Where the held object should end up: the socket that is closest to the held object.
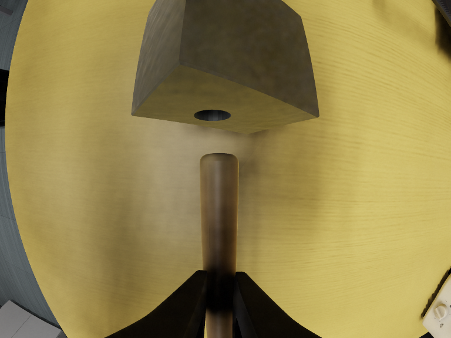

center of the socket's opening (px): (212, 115)
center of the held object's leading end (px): (219, 154)
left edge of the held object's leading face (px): (200, 154)
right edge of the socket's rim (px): (230, 115)
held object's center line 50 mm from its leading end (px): (219, 301)
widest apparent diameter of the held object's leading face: 38 px
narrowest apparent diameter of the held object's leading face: 5 px
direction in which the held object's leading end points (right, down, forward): [0.00, -1.00, 0.06]
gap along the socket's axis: 14.1 mm
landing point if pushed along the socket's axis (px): (219, 111)
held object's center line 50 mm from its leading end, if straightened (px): (221, 300)
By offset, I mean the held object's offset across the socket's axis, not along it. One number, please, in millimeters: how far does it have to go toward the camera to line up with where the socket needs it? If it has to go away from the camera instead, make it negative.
-4.3 mm
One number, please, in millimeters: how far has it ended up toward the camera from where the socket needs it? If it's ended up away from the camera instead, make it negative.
+4.3 mm
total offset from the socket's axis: 4.9 mm
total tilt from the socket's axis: 1 degree
